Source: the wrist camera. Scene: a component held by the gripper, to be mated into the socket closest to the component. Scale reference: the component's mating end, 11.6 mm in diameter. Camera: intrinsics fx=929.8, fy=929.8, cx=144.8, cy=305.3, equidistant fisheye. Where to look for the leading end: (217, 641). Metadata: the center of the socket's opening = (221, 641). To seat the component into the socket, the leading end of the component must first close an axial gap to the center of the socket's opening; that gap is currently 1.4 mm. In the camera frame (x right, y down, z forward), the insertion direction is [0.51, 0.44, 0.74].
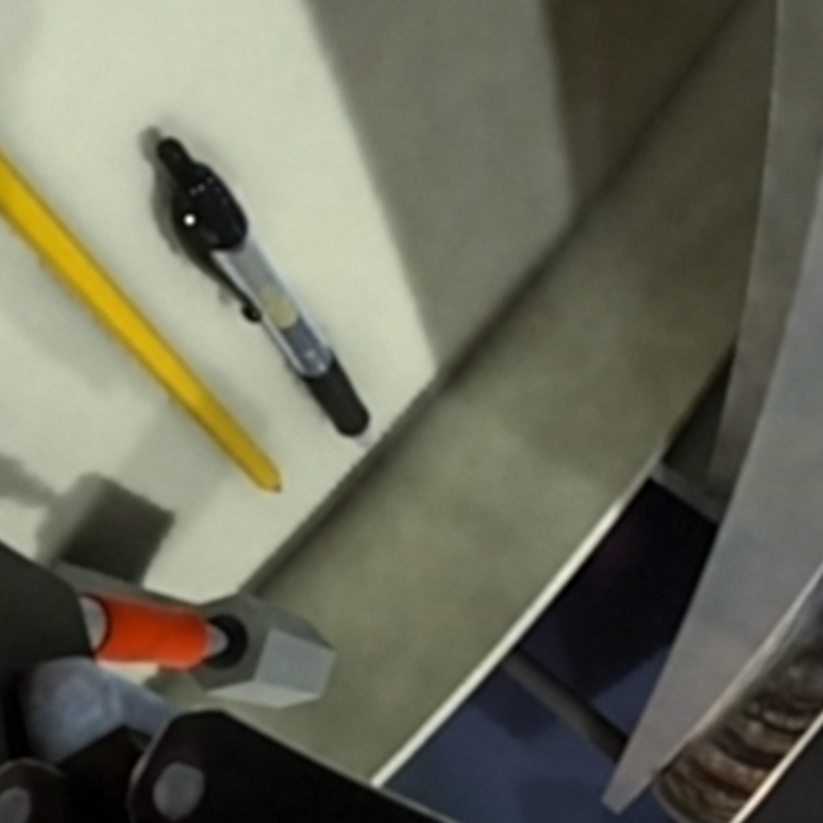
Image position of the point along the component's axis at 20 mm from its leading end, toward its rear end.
(177, 637)
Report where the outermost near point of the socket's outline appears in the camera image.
(247, 649)
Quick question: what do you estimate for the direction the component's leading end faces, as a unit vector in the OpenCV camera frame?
[0.46, 0.36, 0.81]
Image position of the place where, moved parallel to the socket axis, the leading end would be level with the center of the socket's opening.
(220, 642)
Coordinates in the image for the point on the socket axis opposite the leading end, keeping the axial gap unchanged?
(218, 641)
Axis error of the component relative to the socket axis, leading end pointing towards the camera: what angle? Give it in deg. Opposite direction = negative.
-5
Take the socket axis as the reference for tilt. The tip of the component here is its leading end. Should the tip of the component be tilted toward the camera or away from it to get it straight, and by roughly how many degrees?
Toward the camera, 5°
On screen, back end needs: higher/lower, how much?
Higher, 5°
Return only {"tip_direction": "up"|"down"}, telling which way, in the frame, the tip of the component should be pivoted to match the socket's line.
{"tip_direction": "down"}
